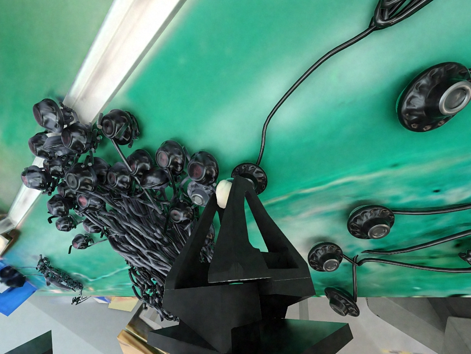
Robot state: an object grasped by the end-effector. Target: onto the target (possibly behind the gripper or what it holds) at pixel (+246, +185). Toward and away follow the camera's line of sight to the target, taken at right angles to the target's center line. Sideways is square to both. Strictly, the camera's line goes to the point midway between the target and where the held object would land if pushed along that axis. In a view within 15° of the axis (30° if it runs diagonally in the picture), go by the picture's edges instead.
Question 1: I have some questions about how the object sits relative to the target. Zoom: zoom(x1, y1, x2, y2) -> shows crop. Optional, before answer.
zoom(180, 140, 280, 240)
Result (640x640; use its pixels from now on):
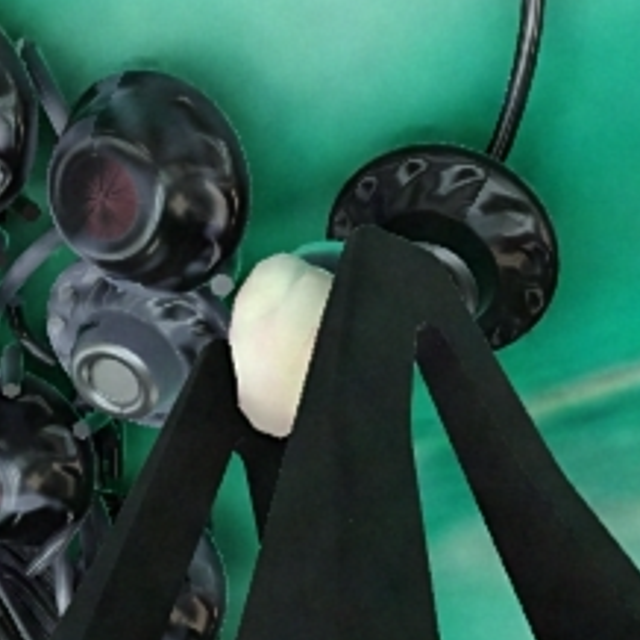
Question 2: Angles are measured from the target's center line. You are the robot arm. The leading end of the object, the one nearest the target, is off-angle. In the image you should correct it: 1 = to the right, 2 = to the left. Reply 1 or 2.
2
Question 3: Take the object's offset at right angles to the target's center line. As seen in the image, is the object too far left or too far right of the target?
Too far left
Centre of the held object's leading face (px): (346, 318)
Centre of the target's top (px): (422, 293)
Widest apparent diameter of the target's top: 115 px
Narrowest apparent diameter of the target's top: 94 px
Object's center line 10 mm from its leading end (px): (313, 352)
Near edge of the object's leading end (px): (376, 255)
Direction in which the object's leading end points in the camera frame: [0.44, -0.41, 0.80]
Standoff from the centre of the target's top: 17.3 mm
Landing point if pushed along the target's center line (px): (378, 260)
